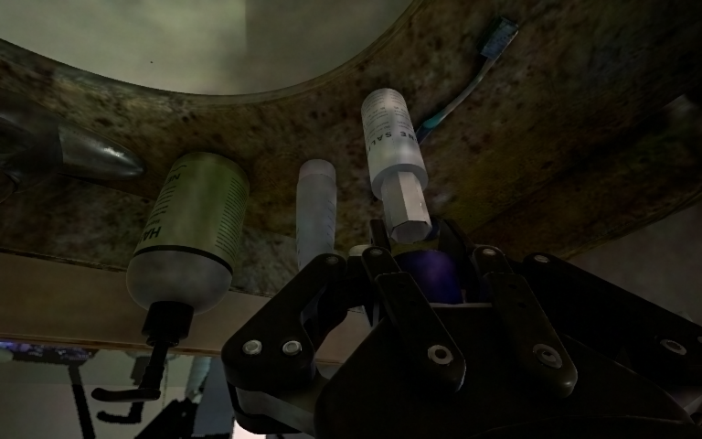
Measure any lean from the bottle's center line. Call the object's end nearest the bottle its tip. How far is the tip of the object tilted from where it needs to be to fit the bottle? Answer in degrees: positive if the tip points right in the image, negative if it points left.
+4°
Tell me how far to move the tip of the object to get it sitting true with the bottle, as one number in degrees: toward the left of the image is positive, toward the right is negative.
4°
